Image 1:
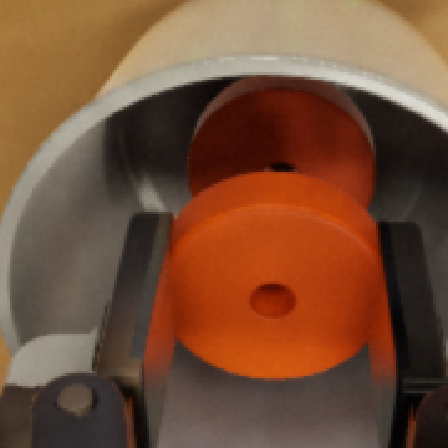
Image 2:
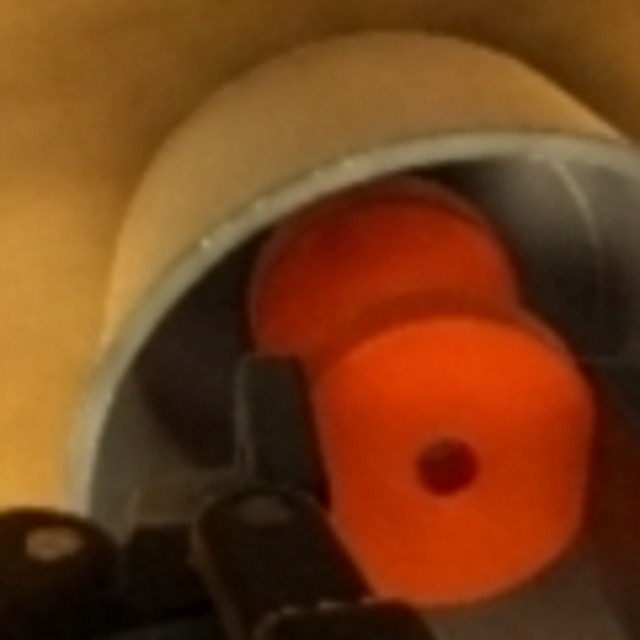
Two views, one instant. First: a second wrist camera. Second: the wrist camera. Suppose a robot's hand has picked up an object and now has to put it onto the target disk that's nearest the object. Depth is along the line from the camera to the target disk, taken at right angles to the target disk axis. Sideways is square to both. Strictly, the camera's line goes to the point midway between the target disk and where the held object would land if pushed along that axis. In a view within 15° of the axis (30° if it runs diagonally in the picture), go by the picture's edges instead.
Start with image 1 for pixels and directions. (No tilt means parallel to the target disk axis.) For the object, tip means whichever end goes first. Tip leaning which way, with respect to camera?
Toward the camera.
